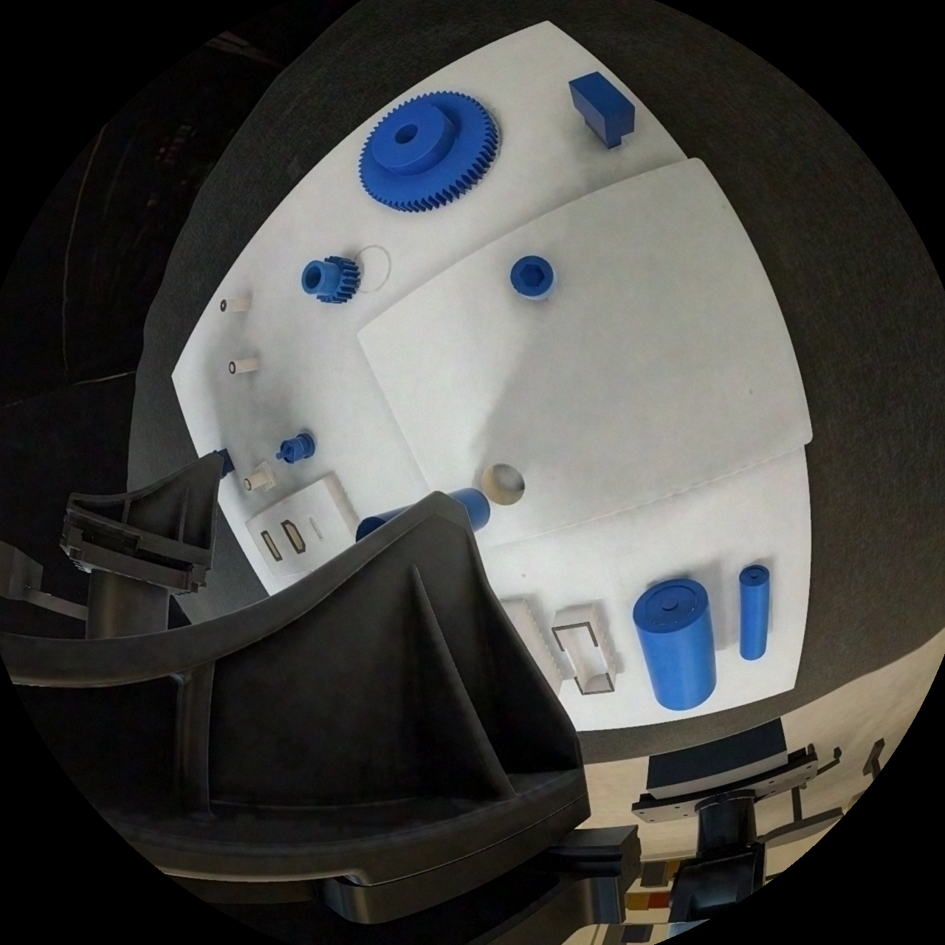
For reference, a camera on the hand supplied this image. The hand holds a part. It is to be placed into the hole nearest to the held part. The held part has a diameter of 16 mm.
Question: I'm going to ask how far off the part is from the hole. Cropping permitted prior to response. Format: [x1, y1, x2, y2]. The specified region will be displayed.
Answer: [410, 410, 570, 570]
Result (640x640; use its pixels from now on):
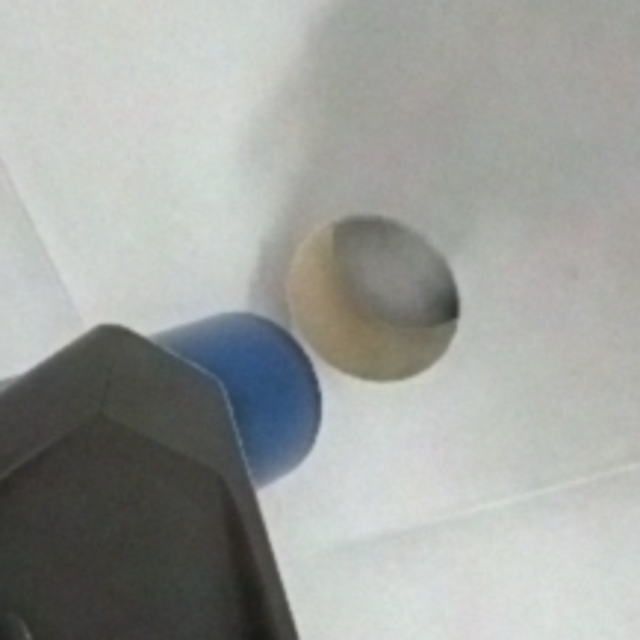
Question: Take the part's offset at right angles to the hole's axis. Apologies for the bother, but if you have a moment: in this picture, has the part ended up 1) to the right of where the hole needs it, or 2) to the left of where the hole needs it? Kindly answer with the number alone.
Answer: 2
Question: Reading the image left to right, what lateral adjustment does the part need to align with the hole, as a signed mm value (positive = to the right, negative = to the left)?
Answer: +8.1 mm
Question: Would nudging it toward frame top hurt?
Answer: No
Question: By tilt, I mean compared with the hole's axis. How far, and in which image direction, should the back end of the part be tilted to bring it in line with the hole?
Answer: 7° to the right
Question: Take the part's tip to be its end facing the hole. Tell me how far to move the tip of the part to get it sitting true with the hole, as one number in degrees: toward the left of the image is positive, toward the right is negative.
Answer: 7°
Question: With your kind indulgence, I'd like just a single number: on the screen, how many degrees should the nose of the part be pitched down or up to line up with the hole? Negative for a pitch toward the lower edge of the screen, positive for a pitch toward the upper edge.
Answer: +12°
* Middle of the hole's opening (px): [371, 300]
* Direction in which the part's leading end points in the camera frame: [0.47, -0.11, 0.88]
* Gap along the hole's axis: 12.2 mm
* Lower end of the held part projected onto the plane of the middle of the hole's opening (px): [290, 345]
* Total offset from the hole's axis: 10.1 mm
